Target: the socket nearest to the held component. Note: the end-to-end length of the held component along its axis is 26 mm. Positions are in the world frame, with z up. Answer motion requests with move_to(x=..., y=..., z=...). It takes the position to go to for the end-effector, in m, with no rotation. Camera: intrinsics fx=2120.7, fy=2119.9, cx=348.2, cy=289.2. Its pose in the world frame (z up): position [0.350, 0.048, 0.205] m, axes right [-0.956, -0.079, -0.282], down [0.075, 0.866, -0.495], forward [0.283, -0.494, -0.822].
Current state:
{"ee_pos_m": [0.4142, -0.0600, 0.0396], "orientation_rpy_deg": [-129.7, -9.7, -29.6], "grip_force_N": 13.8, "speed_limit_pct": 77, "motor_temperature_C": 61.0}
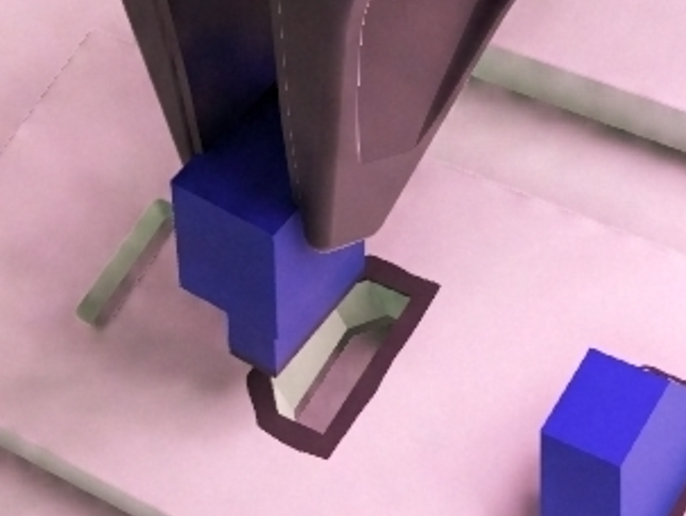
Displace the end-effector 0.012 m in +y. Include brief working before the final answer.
Now at [0.4142, -0.0600, 0.0396]
Move by [0.0000, 0.0120, 0.0000]
x: 0.4142 + 0.0000 = 0.4142
y: -0.0600 + 0.0120 = -0.0480
z: 0.0396 + 0.0000 = 0.0396
=> move_to(x=0.4142, y=-0.0480, z=0.0396)
